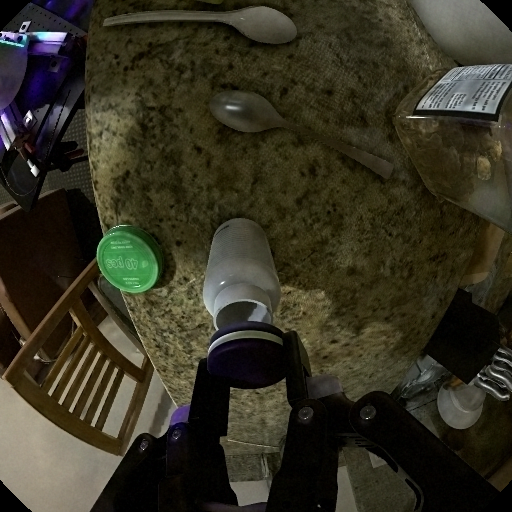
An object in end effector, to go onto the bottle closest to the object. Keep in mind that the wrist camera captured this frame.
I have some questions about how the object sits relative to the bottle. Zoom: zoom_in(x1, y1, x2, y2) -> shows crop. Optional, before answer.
zoom_in(180, 270, 310, 400)
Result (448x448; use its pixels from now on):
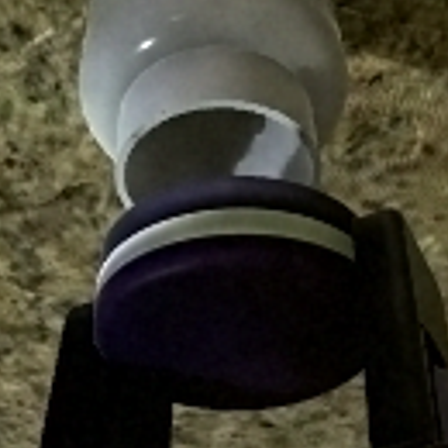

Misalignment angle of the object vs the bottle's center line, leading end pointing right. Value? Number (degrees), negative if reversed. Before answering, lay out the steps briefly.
Leading end at (238, 267)
10 mm back along its center line: (239, 323)
If it were straight, that would be at (242, 322)
The difference has a component of 2.7 px left
At about 7.3 px/mm, that's 2.7 / 7.3 = 0.4 mm
Its rear end leans asin(0.4 / 10) = 2° that way, so its leading end points right
Final answer: 2

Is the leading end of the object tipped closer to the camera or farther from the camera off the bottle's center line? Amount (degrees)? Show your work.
Leading end at (238, 267)
10 mm back along its center line: (239, 323)
If it were straight, that would be at (242, 322)
The difference has a component of 0.4 px farther from the camera
At about 4.02 px/mm, that's 0.4 / 4.02 = 0.1 mm
Its rear end leans asin(0.1 / 10) = 1° that way, so its leading end points closer to the camera
Final answer: closer, 1°

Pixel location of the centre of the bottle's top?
(218, 179)

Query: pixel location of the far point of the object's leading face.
(242, 340)

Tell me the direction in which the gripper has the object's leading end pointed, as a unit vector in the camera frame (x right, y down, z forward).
[-0.04, -0.49, 0.87]

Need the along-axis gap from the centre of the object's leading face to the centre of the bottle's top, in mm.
19.2 mm

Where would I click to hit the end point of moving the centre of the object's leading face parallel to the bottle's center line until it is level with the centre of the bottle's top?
(231, 176)
